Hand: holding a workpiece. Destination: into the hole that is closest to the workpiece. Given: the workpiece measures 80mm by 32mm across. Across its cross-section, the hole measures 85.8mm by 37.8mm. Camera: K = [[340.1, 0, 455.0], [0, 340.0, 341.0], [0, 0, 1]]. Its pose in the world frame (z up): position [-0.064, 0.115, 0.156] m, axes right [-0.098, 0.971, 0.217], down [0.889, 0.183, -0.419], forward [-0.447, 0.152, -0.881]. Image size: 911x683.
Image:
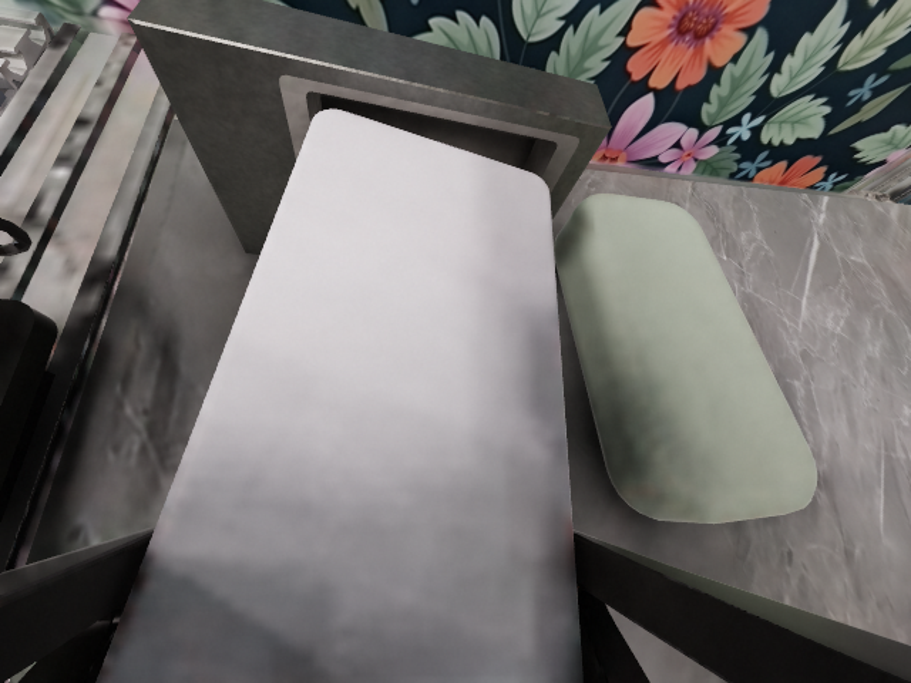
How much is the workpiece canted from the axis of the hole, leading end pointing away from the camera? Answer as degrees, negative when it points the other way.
-1

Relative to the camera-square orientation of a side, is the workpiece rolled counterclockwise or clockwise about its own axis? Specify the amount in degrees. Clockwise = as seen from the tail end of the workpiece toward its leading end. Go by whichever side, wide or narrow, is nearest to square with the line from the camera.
Clockwise, 7°

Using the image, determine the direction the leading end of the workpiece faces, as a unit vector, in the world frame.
[-1.00, -0.04, 0.02]

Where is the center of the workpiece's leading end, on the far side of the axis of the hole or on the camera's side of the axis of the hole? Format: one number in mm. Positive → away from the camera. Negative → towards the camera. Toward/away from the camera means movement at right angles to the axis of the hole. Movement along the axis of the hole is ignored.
-0.1

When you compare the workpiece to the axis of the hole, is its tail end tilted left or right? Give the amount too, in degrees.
Left, 5°

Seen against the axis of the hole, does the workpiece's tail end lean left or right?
Left

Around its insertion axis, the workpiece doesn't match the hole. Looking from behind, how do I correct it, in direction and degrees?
Counter-clockwise by 4°
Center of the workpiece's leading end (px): (432, 179)
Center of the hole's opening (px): (433, 167)
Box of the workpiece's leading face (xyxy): [329, 103, 542, 232]
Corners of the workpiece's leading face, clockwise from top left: (329, 103), (542, 173), (505, 232), (332, 184)
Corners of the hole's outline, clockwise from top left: (304, 89), (559, 142), (519, 219), (321, 189)
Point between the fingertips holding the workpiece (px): (382, 559)
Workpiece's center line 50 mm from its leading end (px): (417, 292)
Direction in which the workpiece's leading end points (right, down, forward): [0.07, -0.91, 0.42]
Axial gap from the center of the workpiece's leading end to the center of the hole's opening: 6.5 mm
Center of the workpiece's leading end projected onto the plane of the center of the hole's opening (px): (432, 167)
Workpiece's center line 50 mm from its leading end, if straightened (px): (432, 292)
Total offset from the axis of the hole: 0.1 mm
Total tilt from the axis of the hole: 5°
